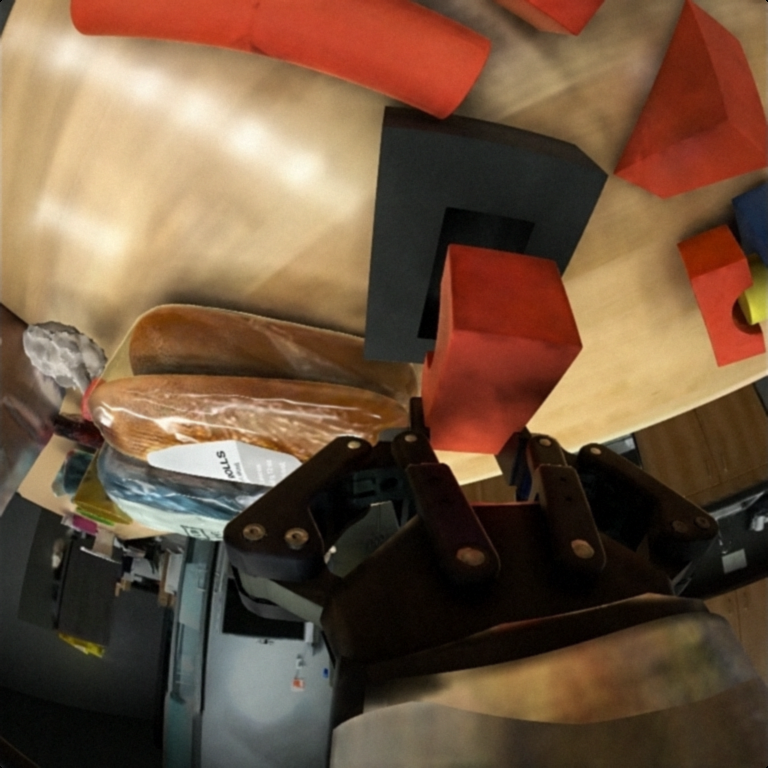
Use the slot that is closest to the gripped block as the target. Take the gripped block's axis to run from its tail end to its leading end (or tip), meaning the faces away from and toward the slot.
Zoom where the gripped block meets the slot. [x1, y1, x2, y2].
[290, 170, 610, 490]
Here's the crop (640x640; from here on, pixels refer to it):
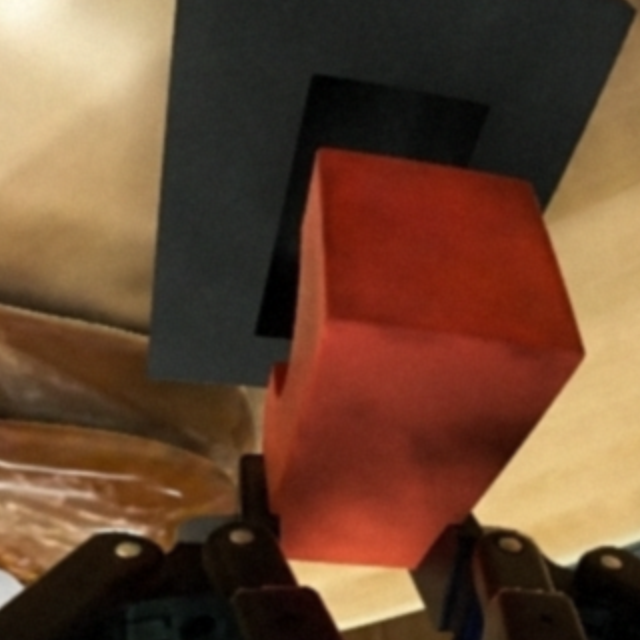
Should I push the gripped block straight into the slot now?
No. Tilt the gripped block's tail end 4° to the right, pivoting on its leading end. Turn it 3° clockwise, as seen from its tail end. Shift the gripped block 3.2 mm further from the camera. Then push it straight in.
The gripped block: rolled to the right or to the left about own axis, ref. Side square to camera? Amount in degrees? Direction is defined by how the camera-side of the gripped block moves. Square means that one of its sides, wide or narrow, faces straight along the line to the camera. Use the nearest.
right, 17°
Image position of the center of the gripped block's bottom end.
(377, 311)
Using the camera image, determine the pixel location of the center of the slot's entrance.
(360, 232)
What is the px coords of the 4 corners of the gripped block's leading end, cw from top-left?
(317, 144), (531, 179), (413, 424), (263, 409)
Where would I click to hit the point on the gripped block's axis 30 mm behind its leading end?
(388, 441)
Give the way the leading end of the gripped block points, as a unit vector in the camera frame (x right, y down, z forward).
[0.09, -0.84, 0.54]
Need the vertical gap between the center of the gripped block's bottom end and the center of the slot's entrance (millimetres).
28.5 mm
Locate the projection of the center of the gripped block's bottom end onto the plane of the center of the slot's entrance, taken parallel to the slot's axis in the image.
(359, 220)
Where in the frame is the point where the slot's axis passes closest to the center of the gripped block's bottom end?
(378, 323)
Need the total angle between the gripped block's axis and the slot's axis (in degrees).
4°
